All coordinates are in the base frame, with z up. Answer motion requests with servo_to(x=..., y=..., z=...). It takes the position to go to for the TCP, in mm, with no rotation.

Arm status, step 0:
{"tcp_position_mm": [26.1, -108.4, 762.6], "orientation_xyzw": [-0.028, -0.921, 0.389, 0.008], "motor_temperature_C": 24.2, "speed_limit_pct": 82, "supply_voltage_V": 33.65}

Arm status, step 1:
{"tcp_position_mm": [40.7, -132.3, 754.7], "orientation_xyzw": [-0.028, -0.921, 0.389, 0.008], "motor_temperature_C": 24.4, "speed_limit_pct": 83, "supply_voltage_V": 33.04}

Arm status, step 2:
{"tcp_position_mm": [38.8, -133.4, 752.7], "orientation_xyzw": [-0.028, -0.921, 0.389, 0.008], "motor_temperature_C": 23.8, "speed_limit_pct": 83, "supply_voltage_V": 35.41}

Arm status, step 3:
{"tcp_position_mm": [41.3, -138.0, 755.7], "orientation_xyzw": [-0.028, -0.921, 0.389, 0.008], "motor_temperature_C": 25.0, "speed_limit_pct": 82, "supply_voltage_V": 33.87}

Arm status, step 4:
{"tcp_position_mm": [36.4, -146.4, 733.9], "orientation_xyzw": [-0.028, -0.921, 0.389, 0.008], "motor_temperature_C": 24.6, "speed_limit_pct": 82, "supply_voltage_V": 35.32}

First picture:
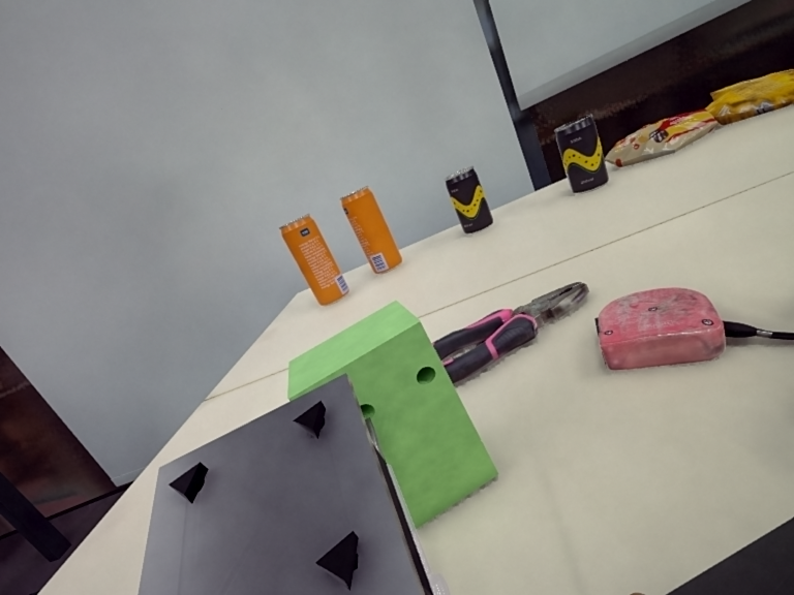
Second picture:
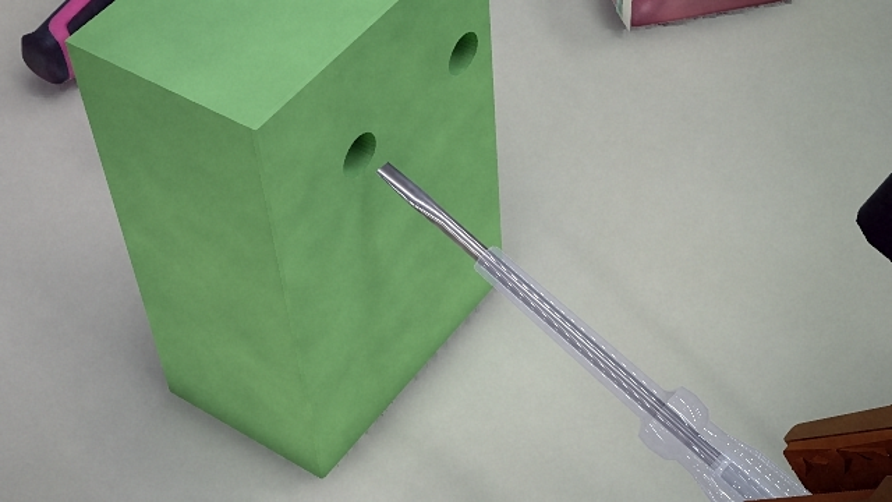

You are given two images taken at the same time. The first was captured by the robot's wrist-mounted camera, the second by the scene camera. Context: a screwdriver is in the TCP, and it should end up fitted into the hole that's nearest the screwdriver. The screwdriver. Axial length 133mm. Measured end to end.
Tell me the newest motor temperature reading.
24.6 C
